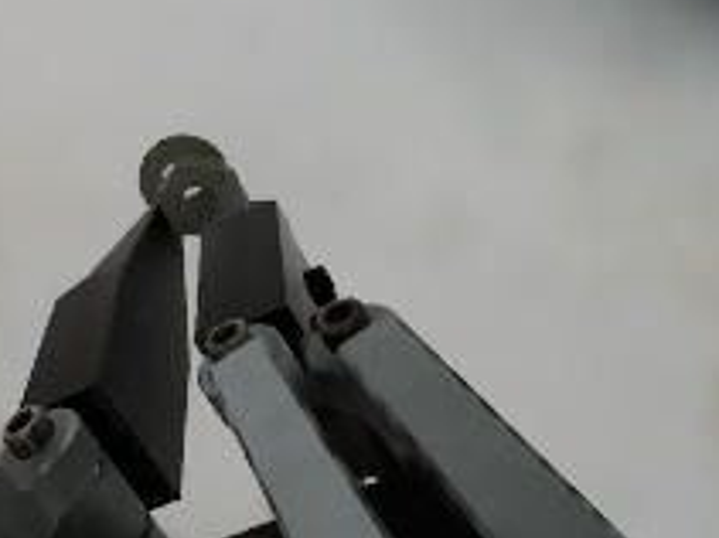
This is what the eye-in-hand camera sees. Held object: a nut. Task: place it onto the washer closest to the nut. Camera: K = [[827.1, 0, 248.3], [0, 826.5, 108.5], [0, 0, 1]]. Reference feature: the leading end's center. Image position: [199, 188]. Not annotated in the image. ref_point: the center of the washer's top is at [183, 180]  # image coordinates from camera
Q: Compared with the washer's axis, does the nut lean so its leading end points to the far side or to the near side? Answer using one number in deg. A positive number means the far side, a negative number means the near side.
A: -6

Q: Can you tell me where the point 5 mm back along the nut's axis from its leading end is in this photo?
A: [199, 201]

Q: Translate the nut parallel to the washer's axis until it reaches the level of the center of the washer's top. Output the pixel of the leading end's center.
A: [200, 182]

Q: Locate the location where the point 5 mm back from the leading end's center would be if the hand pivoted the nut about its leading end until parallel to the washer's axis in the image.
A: [199, 198]
